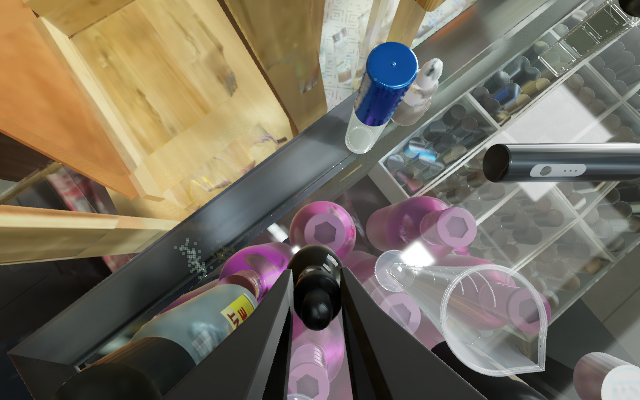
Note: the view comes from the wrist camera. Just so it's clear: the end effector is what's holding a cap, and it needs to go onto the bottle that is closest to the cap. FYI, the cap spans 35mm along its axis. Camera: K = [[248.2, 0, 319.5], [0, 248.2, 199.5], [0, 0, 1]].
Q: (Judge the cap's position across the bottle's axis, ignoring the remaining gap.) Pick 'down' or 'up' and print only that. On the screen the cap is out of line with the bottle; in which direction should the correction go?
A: up
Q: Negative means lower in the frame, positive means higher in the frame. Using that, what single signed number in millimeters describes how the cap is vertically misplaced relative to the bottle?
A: -3.2 mm
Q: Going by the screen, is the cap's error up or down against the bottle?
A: The error is down on the screen.
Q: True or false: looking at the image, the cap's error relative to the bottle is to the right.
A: True
